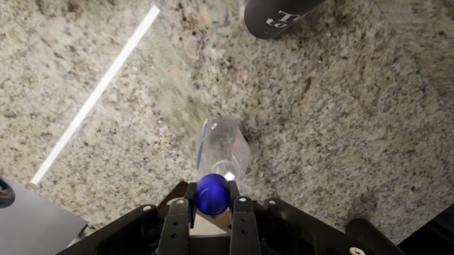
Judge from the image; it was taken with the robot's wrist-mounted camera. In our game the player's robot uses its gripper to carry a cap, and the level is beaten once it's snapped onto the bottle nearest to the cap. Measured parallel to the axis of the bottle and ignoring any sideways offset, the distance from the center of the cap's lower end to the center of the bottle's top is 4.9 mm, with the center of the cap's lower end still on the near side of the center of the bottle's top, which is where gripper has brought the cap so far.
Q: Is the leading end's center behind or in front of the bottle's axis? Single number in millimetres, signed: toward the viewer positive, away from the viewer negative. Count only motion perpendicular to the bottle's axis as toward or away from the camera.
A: 0.9

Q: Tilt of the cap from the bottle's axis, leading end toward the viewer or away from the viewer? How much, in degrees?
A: Away, 6°

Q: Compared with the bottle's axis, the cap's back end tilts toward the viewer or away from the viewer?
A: Toward

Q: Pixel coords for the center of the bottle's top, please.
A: (226, 185)

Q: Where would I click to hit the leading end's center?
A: (213, 188)

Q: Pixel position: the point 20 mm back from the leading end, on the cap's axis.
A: (213, 202)

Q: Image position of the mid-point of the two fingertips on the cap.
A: (213, 191)

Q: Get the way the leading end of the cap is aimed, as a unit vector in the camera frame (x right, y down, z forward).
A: [-0.08, -0.18, 0.98]

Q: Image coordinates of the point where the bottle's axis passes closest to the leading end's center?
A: (226, 188)

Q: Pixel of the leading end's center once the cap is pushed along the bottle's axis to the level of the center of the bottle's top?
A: (213, 185)

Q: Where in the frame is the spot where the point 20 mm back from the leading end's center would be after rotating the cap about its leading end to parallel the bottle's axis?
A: (212, 204)
